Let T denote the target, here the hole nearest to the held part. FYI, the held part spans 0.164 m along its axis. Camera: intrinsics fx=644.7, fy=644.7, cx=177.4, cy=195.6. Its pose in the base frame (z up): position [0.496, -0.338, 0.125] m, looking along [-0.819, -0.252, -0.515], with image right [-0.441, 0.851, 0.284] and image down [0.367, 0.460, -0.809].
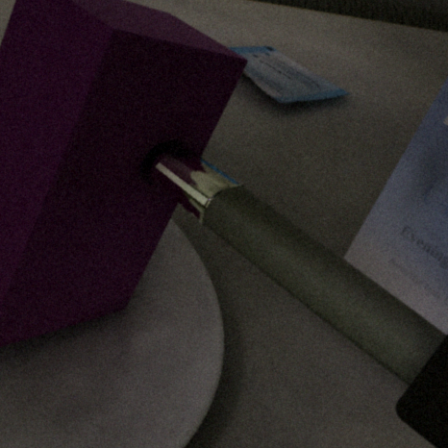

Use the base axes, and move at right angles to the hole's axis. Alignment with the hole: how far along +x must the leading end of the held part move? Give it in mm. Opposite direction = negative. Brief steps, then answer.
Move down in the image ≈ 0.7 mm, along [0.53, -0.15, -0.83]
Move farther from the camera ≈ 1.6 mm, along [-0.80, 0.23, -0.55]
x: 0.7 × 0.53 + 1.6 × -0.8 = -0.9 mm
Answer: -0.9

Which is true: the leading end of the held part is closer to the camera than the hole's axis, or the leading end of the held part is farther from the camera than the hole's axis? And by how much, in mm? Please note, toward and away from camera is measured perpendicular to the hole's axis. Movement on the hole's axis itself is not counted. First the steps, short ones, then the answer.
Leading end at [171, 163], hole at [165, 162]
Gap along the axis ≈ 2.4 mm
Pushed straight in, it lands at [164, 157]
Its miss has a component of 3.7 px closer to the camera
Scale that way ≈ 2.27 px/mm
Offset = 3.7 / 2.27 = 1.6 mm
Answer: closer, 1.6 mm

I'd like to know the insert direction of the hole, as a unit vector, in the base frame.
[-0.28, -0.96, 0.00]

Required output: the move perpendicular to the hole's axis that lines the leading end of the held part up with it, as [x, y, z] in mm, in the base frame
[-0.9, 0.3, -1.5]

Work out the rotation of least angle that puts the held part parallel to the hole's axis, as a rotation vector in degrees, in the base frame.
[1, 0, 0]
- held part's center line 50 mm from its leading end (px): [353, 308]
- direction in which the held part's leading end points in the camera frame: [-0.68, -0.56, 0.46]
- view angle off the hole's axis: 59 deg
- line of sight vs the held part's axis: 60 deg
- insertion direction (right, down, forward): [-0.70, -0.54, 0.47]
